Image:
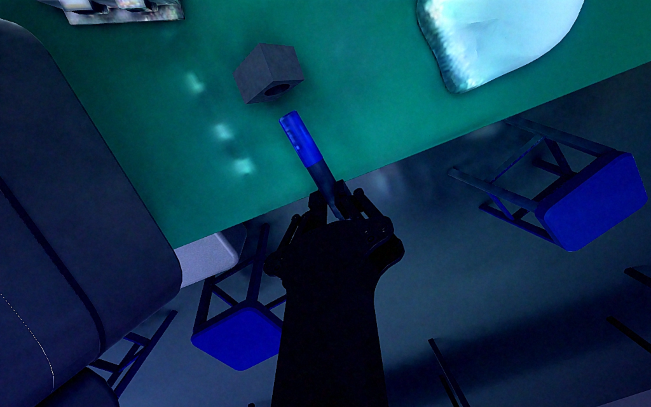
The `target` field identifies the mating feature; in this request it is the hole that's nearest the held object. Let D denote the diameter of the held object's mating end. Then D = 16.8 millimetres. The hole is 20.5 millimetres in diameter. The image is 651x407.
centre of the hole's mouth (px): (277,90)
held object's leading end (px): (286,114)
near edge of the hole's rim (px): (275,85)
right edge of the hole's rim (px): (289,85)
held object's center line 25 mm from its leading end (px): (303,143)
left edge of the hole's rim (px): (264,94)
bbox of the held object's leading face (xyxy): [277, 109, 296, 120]
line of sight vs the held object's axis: 86°
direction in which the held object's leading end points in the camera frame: [-0.49, -0.81, -0.33]
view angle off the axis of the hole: 75°
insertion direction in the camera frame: [-0.34, -0.91, -0.23]
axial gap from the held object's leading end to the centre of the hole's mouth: 19.4 mm
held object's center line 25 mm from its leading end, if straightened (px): (298,146)
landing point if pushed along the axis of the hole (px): (277,89)
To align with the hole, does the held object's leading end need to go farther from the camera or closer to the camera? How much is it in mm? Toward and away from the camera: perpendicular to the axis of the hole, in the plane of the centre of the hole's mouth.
Unclear from this view: probably between 6.0 mm closer and 5.0 mm farther. A closer look or another angle would help.
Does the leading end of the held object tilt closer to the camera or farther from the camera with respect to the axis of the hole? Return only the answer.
closer
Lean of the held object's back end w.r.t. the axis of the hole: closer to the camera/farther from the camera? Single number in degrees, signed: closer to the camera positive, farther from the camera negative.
-6
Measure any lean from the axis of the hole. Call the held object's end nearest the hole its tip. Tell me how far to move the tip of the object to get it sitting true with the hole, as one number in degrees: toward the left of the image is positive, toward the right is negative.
-10°
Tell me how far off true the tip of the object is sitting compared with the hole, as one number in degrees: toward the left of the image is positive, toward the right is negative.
10°
